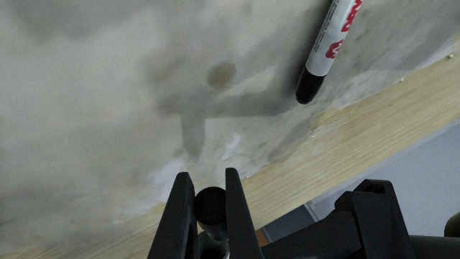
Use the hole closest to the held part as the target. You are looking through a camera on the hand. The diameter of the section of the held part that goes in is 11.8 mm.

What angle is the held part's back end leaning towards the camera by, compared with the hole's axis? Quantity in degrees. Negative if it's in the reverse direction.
4

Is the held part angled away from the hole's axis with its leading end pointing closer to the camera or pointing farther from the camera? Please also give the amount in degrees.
4° farther

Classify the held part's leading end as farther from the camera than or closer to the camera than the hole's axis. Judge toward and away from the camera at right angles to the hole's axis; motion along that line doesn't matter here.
farther

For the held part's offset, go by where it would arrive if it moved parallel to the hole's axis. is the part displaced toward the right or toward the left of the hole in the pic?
toward the right

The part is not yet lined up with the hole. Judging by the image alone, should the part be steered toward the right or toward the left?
Toward the left

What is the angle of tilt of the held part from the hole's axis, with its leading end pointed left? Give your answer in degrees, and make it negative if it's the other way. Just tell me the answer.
-8
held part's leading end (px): (221,226)
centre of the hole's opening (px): (211,247)
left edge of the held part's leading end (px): (205,227)
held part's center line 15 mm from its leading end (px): (215,213)
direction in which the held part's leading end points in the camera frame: [0.11, 0.51, 0.85]
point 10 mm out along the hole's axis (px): (210,237)
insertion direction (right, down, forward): [-0.03, 0.58, 0.81]
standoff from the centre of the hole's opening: 1.2 mm
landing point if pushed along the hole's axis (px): (221,227)
